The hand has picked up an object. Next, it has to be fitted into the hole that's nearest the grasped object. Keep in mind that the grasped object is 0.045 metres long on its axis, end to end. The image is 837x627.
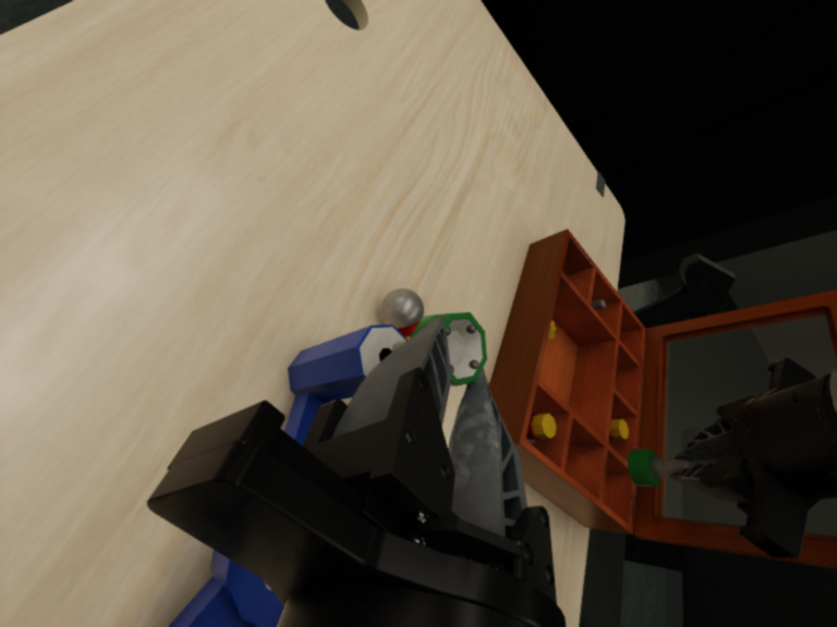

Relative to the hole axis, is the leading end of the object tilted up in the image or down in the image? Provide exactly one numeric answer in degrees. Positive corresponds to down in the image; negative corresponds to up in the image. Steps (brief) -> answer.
Leading end at (396, 349)
30 mm back along its center line: (438, 348)
If it were straight, that would be at (437, 337)
The difference has a component of 10.6 px down in the image
At about 2.25 px/mm, that's 10.6 / 2.25 = 4.7 mm
Its tail end leans asin(4.7 / 30) = 9° that way, so its leading end points up in the image
So: -9

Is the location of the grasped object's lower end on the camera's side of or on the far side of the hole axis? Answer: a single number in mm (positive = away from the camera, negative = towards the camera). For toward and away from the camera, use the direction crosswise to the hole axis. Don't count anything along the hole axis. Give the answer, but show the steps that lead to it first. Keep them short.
Leading end at (396, 349), hole at (387, 357)
Gap along the axis ≈ 16.6 mm
Pushed straight in, it lands at (377, 354)
Its miss has a component of 9.1 px towards the camera
Scale that way ≈ 1.51 px/mm
Offset = 9.1 / 1.51 = 6.0 mm
So: -6.0

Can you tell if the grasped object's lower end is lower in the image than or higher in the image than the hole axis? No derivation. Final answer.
higher

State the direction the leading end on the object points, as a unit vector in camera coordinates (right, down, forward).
[-0.67, 0.07, 0.74]

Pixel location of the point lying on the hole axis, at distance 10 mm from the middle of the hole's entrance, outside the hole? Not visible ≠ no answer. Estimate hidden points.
(398, 354)

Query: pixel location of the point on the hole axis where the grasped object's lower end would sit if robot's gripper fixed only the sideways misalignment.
(406, 352)
